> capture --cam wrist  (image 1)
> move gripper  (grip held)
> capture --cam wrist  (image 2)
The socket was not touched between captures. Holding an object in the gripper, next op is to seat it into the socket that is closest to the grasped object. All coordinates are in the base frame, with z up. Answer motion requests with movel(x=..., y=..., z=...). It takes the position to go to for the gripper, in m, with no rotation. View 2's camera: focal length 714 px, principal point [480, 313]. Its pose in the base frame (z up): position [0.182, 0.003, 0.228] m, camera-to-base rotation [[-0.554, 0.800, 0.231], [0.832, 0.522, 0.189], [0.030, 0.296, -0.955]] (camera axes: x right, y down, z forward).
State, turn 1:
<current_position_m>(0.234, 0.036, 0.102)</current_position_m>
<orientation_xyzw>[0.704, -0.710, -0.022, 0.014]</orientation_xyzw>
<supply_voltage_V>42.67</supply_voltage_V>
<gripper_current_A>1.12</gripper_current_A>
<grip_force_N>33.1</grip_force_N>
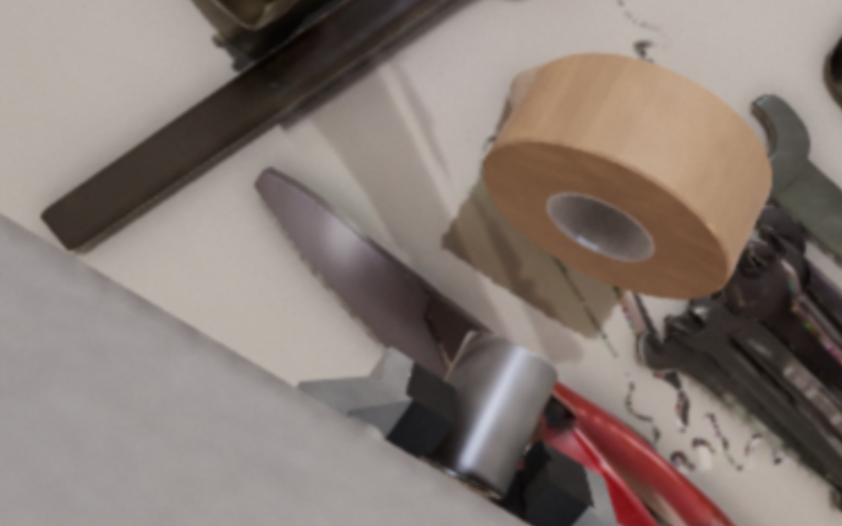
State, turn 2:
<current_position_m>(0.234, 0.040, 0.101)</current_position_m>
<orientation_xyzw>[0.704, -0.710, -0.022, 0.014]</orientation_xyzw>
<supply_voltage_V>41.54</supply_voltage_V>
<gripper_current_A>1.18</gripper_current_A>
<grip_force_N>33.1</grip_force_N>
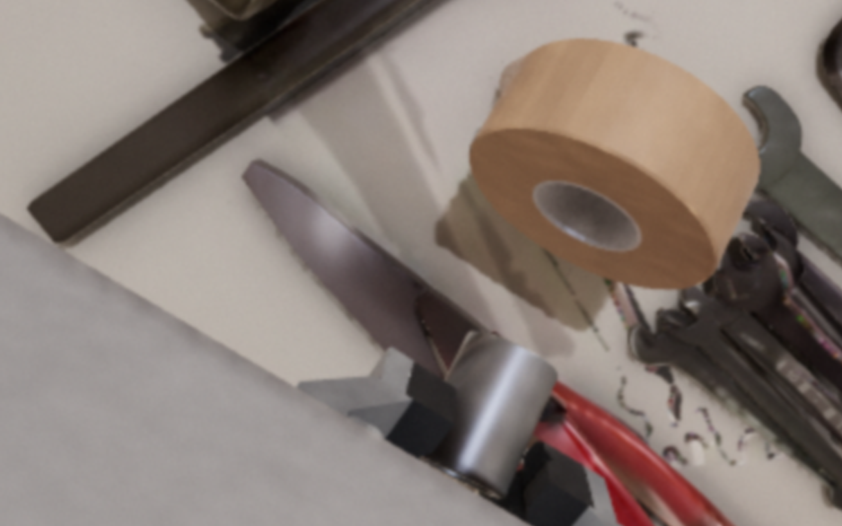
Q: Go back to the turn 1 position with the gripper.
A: movel(x=0.234, y=0.036, z=0.102)
